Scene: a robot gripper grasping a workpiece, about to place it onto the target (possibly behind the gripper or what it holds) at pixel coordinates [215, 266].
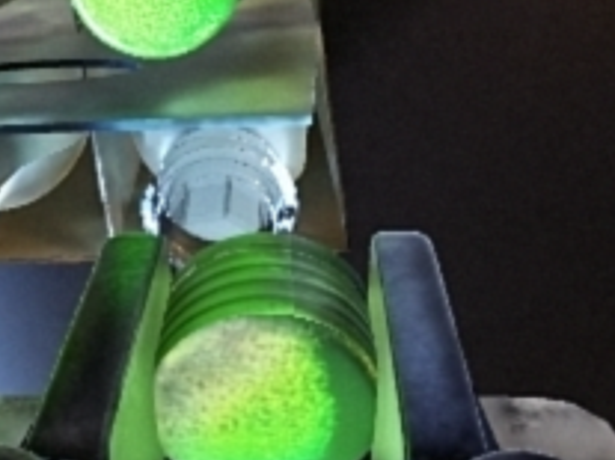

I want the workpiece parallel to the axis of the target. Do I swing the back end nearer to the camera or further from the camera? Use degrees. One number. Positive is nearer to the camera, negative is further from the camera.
-2

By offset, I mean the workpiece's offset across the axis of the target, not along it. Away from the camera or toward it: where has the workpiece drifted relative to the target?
Toward it

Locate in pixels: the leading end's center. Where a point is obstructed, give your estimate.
(265, 324)

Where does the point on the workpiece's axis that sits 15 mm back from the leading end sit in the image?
(265, 401)

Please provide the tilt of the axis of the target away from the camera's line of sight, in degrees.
32°

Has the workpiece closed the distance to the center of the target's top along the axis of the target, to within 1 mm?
No

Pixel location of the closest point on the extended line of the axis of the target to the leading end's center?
(205, 406)

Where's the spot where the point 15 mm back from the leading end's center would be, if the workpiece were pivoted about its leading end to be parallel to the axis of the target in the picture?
(267, 405)

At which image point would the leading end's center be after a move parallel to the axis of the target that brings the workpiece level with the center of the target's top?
(262, 194)

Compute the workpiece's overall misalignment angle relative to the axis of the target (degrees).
2°
